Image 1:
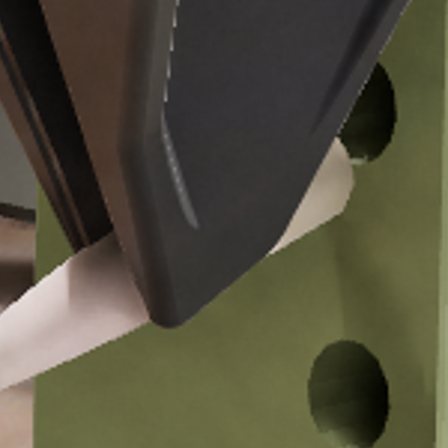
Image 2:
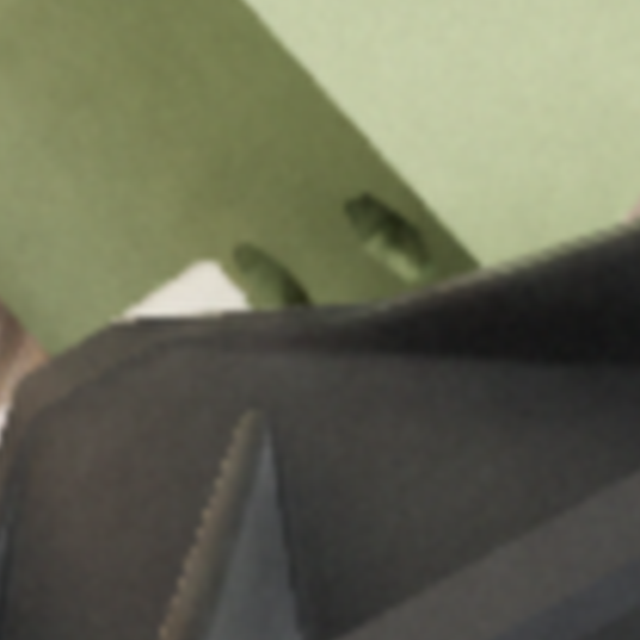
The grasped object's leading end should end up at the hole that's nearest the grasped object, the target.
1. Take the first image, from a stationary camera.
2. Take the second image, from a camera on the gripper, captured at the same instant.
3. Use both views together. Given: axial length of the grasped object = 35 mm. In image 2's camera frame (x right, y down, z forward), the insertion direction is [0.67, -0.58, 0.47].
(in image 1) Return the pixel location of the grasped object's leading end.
[332, 156]
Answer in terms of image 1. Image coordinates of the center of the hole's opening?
[355, 107]
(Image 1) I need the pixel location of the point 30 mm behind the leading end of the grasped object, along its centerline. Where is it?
[26, 334]
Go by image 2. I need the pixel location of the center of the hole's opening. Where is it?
[273, 283]
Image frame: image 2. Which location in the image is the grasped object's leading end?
[239, 291]
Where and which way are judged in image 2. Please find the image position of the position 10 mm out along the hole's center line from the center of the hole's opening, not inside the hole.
[199, 362]
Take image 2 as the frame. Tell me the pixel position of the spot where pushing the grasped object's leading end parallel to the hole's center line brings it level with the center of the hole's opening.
[249, 281]
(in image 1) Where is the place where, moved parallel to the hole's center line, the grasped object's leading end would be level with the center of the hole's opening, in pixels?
[345, 154]
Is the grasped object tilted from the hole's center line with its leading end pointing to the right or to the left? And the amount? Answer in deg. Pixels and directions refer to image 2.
right, 11.7 deg
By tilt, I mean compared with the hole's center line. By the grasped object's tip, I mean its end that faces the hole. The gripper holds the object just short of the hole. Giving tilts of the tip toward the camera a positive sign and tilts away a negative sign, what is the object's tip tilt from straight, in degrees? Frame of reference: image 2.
+19.9°
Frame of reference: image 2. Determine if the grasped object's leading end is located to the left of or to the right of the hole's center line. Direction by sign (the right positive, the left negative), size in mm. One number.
-1.7
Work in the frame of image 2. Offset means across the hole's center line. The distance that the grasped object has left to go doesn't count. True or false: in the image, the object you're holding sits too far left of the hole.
True
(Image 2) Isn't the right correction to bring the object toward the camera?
Yes
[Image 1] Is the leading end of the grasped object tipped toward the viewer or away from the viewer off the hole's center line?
toward
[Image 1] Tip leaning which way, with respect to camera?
Toward the camera.
